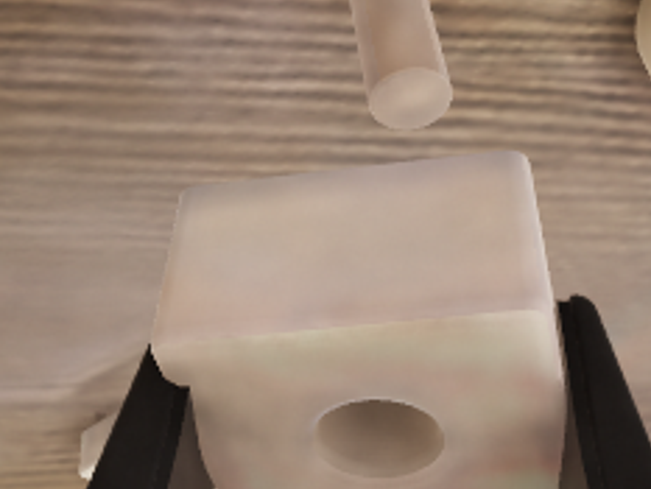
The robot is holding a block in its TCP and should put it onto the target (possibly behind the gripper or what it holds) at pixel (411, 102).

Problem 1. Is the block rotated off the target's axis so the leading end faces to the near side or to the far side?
far side
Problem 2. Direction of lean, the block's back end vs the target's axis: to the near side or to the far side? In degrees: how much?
near side, 4°
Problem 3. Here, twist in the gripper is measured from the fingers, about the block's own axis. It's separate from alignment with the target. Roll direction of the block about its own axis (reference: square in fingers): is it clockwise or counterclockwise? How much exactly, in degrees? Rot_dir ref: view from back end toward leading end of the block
counterclockwise, 10°
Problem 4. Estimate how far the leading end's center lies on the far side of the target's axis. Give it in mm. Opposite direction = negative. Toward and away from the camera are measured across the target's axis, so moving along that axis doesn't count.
3
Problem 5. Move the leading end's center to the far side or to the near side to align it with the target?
near side
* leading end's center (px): (379, 277)
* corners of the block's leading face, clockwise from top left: (175, 186), (528, 143), (563, 360), (257, 389)
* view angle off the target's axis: 46°
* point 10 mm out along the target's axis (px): (428, 177)
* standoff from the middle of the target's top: 18 mm
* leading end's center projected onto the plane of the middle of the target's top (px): (355, 131)
